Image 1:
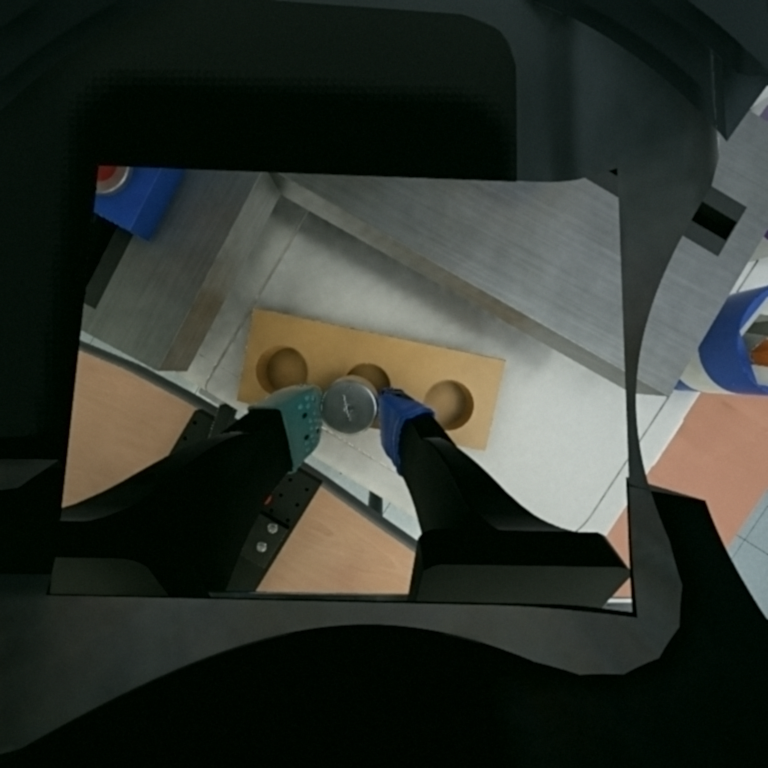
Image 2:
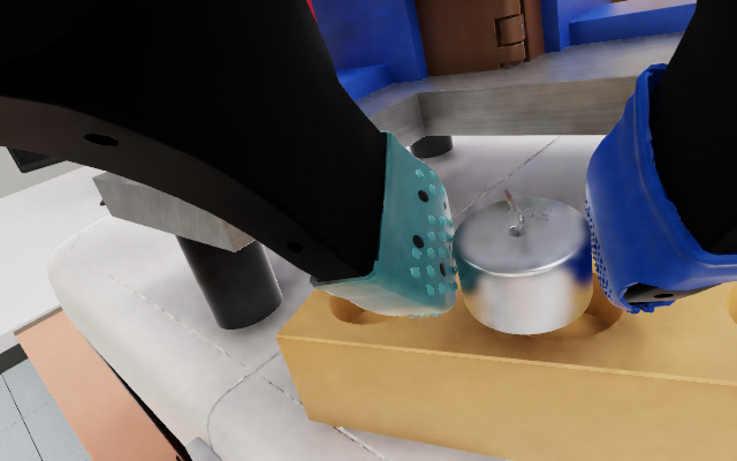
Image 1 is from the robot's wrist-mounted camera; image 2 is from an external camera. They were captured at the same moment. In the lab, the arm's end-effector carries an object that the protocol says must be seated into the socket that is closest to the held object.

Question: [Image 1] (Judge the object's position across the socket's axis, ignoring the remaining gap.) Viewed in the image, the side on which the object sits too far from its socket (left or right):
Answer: Left

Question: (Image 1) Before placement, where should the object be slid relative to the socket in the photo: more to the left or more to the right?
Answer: It should be slid more to the right.

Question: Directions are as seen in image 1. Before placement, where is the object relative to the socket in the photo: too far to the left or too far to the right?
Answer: It's too far to the left.

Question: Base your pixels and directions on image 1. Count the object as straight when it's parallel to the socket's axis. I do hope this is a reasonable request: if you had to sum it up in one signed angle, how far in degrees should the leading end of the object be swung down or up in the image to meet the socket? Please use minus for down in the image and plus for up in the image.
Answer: -6.5°

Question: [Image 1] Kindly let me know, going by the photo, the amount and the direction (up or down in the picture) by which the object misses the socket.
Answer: Down, 5 mm

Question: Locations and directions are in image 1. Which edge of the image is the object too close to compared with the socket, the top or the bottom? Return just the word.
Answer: bottom

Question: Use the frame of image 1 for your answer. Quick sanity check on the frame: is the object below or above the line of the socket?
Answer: Below
